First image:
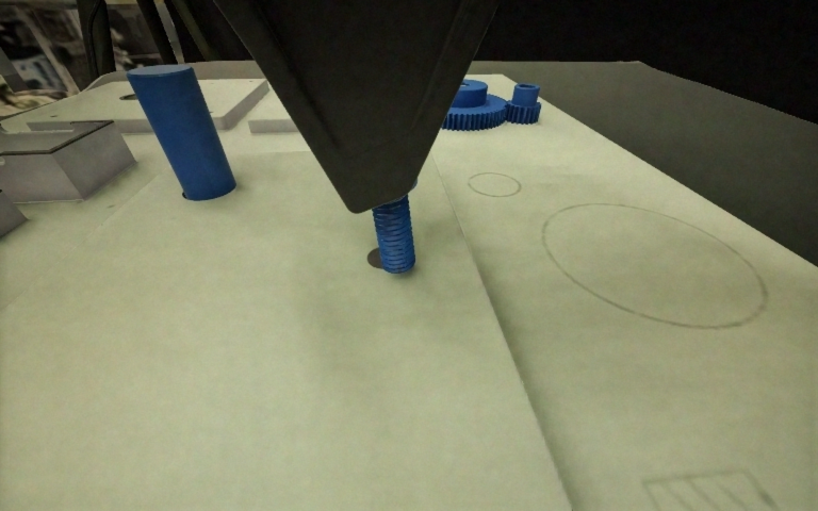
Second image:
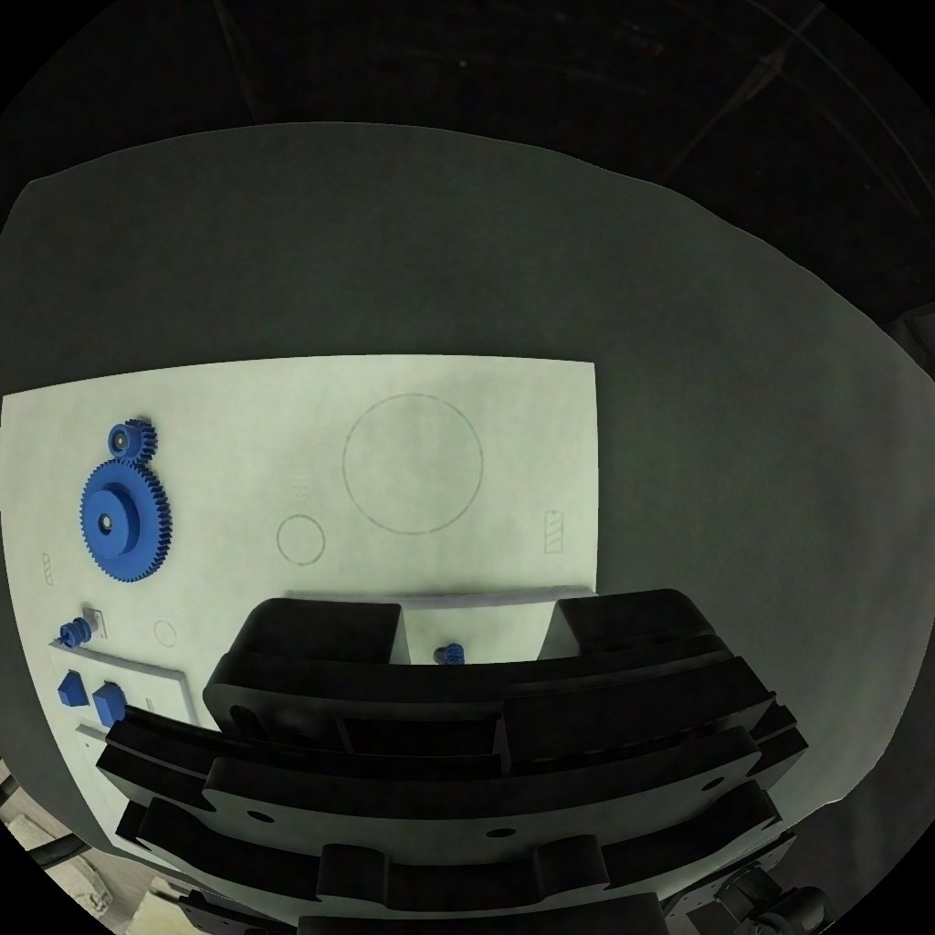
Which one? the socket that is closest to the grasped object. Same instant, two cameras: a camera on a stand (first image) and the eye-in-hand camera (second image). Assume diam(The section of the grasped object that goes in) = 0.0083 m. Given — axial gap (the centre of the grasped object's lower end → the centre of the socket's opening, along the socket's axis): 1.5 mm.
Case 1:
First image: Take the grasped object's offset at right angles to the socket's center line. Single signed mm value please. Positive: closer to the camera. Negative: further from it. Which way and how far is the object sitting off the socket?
4.6
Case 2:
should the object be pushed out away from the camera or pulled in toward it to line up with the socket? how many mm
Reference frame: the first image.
pushed out away from the camera, 4.6 mm
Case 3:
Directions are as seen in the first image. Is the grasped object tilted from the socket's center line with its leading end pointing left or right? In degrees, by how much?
right, 6°
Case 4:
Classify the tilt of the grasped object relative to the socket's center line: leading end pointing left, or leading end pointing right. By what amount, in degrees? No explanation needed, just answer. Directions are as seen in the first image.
right, 6°
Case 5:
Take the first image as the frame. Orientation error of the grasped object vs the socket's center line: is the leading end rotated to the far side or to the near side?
near side
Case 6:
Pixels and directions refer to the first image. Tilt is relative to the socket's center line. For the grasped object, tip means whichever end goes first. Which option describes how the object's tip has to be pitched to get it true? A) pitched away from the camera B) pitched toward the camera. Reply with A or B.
A
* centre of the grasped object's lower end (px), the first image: (398, 263)
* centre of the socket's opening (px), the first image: (384, 256)
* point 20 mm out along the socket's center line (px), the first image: (380, 186)
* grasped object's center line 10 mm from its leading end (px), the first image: (393, 228)
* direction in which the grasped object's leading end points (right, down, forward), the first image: [0.11, 0.81, 0.57]
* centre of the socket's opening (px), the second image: (443, 656)
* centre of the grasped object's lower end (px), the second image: (454, 650)
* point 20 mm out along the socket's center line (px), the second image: (447, 677)
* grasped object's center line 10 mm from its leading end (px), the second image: (454, 662)
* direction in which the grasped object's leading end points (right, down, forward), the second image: [-0.05, -0.09, 0.99]
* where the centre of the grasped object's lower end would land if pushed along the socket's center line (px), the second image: (453, 649)
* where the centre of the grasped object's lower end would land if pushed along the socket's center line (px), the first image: (399, 268)
